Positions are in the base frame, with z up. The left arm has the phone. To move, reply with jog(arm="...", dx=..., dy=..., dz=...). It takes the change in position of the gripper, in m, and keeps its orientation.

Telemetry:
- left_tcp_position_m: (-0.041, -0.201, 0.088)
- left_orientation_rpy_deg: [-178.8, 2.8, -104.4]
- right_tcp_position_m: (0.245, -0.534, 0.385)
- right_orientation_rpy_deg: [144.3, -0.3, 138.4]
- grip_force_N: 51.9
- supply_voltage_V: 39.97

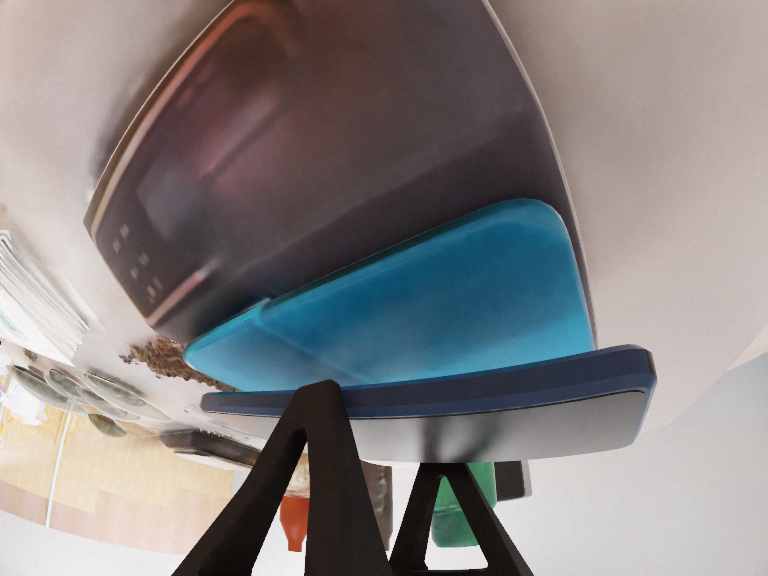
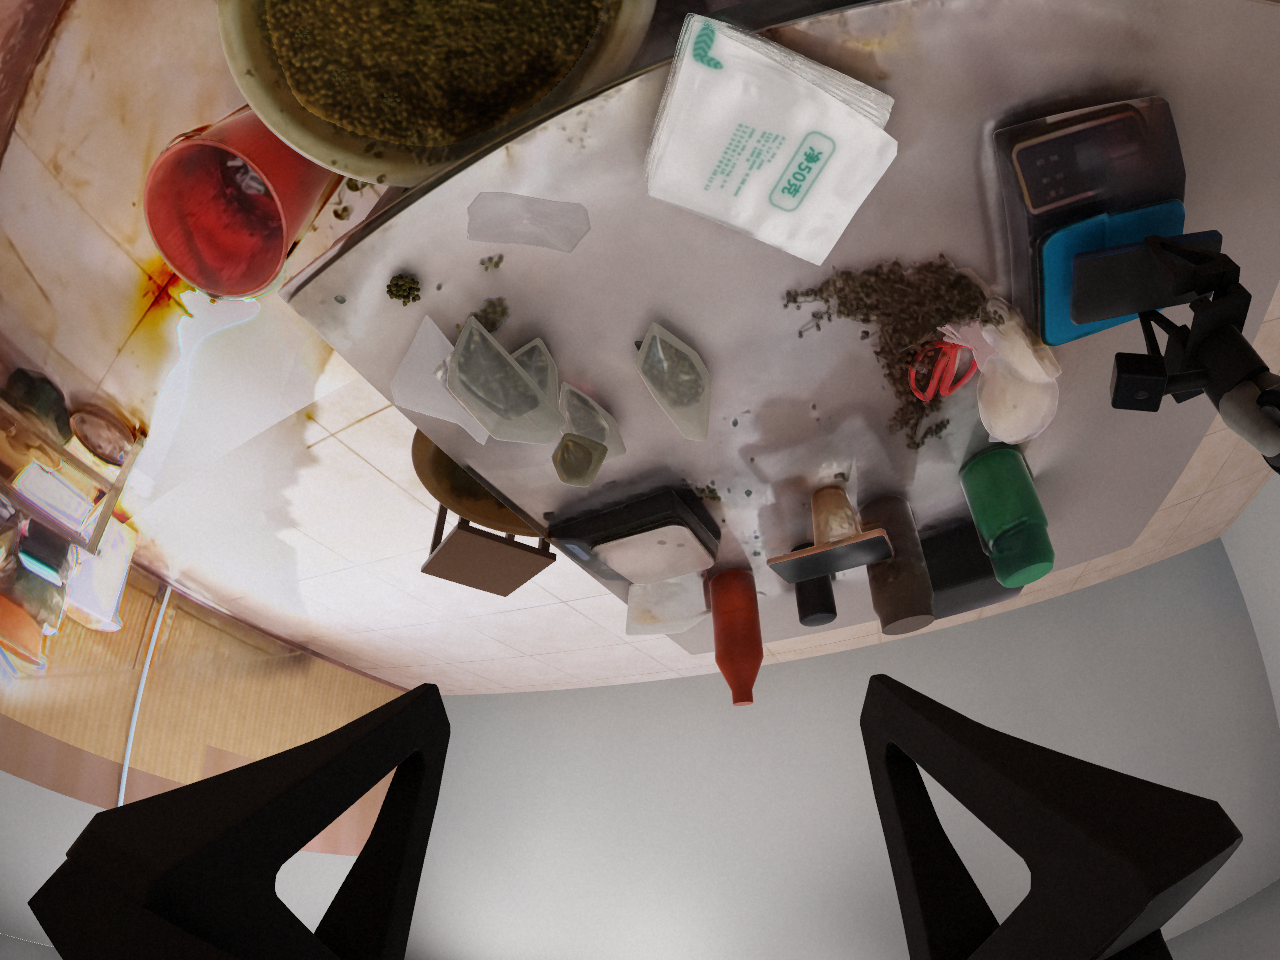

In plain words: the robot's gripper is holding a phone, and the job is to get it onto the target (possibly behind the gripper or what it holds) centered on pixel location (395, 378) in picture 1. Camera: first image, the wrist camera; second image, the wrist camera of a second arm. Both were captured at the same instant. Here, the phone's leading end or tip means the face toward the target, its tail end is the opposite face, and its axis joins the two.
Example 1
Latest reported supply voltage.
39.97 V
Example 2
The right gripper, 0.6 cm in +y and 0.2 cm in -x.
jog(arm="right", dx=-0.002, dy=0.006, dz=0.000)
